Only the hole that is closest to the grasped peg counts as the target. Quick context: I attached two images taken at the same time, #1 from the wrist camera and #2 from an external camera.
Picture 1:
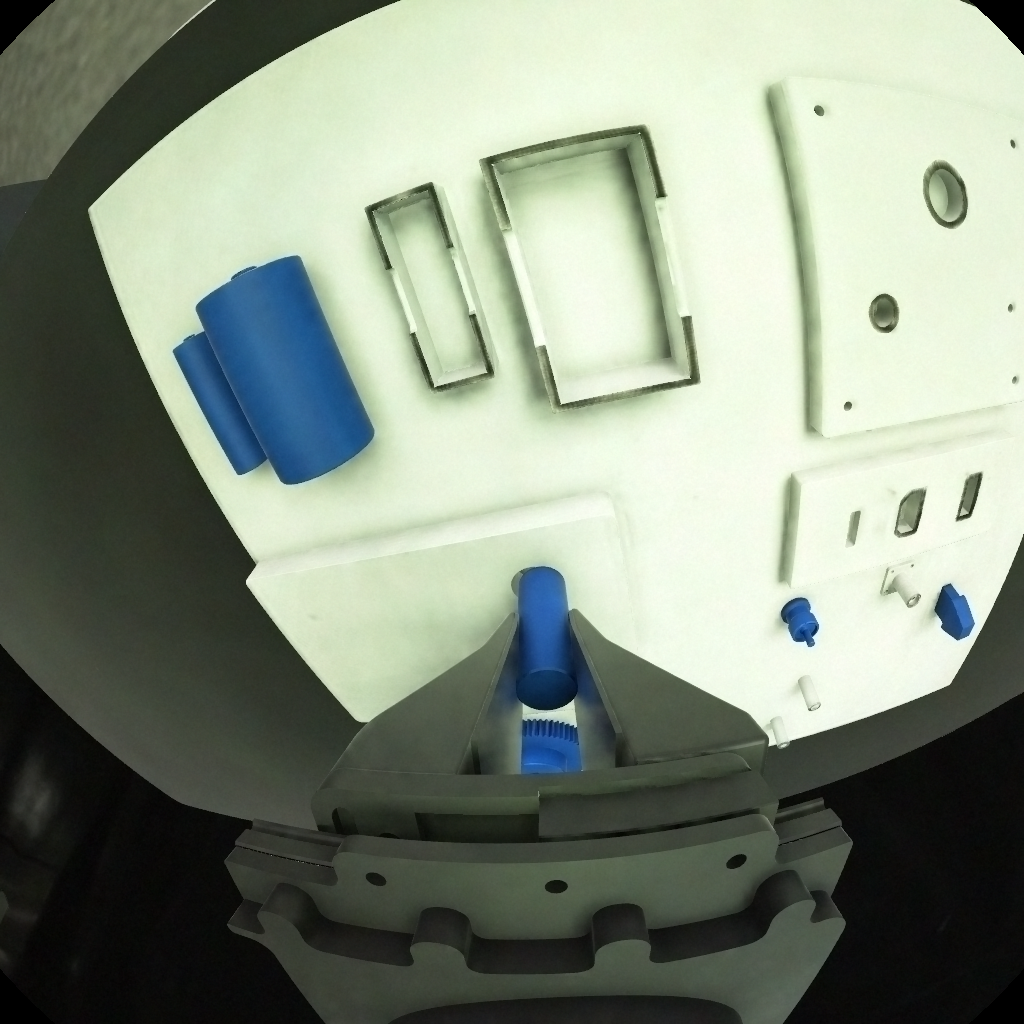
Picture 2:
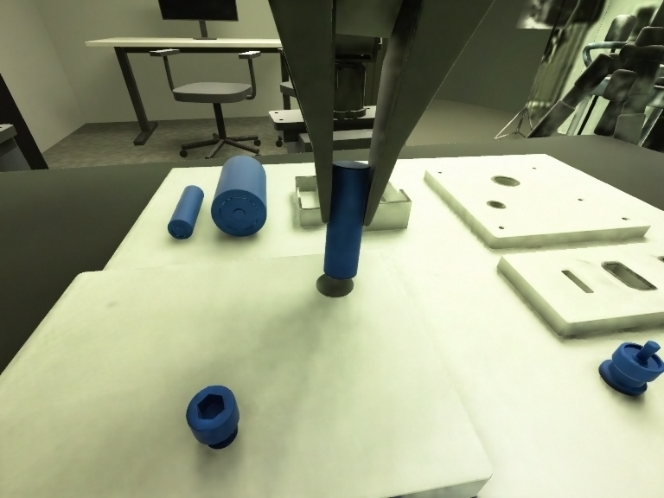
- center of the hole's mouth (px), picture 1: x=536, y=586
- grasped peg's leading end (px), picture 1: x=542, y=585
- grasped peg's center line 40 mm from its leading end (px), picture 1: x=545, y=666
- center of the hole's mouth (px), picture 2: x=334, y=284
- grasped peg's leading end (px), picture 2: x=340, y=271
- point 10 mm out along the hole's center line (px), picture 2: x=335, y=267
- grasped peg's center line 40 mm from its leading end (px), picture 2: x=348, y=187
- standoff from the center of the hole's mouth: 4 mm
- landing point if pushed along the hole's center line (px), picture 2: x=339, y=278
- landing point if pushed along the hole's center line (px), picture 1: x=542, y=577
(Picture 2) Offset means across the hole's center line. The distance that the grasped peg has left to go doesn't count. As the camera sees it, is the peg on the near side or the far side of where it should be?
the far side
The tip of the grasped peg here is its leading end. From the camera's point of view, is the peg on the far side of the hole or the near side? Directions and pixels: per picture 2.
The far side
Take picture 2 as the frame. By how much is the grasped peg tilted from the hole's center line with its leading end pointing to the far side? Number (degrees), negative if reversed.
-10
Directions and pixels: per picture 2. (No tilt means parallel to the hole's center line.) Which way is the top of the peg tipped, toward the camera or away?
away
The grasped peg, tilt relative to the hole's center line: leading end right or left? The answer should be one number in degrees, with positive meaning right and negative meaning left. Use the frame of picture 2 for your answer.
-3
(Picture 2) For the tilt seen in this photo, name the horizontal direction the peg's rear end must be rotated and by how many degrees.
Left, 3°
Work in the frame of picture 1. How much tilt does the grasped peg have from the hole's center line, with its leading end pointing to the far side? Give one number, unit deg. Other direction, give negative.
10
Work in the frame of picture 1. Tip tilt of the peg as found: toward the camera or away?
As found, the tip is tilted 10° away from the camera.
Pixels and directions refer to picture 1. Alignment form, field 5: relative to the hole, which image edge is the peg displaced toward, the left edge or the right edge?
Right edge
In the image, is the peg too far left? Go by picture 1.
No
